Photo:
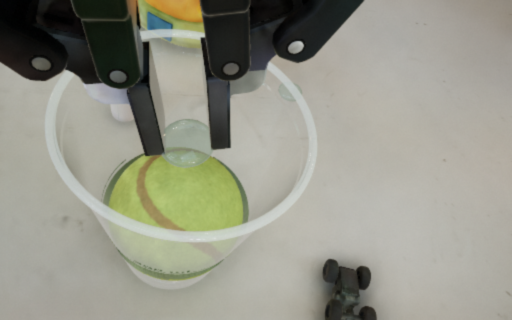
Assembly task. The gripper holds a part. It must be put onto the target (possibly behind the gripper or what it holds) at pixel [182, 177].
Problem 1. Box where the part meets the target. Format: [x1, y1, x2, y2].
[100, 70, 240, 210]
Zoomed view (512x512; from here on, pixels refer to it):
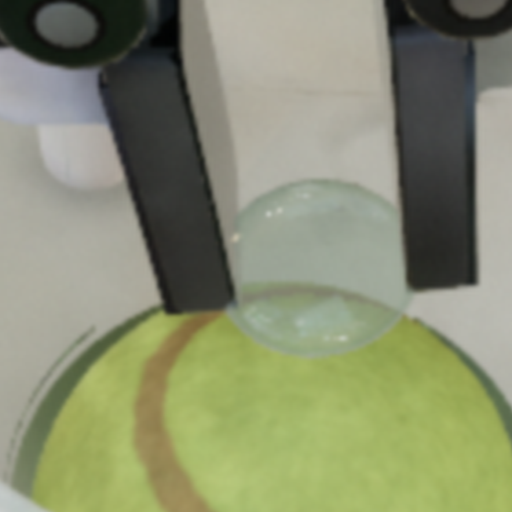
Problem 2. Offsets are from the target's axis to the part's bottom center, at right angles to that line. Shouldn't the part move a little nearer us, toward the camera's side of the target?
No
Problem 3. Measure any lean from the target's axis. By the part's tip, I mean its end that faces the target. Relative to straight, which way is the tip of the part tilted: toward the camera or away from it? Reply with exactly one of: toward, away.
away
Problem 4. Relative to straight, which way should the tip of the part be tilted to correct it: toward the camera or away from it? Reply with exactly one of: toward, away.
toward
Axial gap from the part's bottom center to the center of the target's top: 26.5 mm
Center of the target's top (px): (301, 392)
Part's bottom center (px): (320, 282)
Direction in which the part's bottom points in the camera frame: [-0.05, 0.54, 0.84]
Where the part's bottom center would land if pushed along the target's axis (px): (301, 417)
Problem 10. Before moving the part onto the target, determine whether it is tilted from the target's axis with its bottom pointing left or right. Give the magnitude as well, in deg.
Right, 10°
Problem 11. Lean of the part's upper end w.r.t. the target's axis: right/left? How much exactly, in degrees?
Left, 10°
